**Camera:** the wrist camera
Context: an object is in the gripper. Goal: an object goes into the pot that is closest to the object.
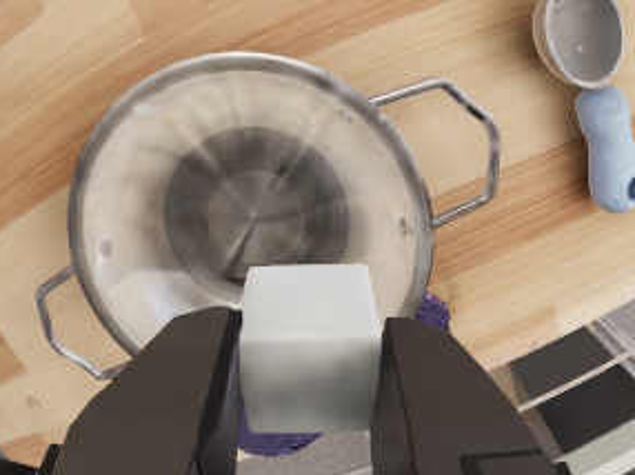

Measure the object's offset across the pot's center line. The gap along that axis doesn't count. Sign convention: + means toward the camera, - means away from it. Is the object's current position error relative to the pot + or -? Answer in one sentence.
The error is -.

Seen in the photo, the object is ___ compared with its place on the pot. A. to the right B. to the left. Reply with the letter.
A

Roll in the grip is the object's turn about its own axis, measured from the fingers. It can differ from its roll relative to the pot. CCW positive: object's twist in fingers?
+6°

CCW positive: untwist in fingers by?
-6°

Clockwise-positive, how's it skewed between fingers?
-6°

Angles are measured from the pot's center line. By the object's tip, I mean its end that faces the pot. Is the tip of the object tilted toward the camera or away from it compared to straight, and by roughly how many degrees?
Toward the camera, 7°

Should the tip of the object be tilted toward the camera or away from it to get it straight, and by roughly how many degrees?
Away from the camera, 7°

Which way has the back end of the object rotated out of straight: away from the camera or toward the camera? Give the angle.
Away from the camera, 7°

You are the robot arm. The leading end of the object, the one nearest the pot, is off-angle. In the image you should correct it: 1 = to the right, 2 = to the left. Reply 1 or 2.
1

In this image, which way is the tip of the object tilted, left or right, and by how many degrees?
Left, 3 degrees
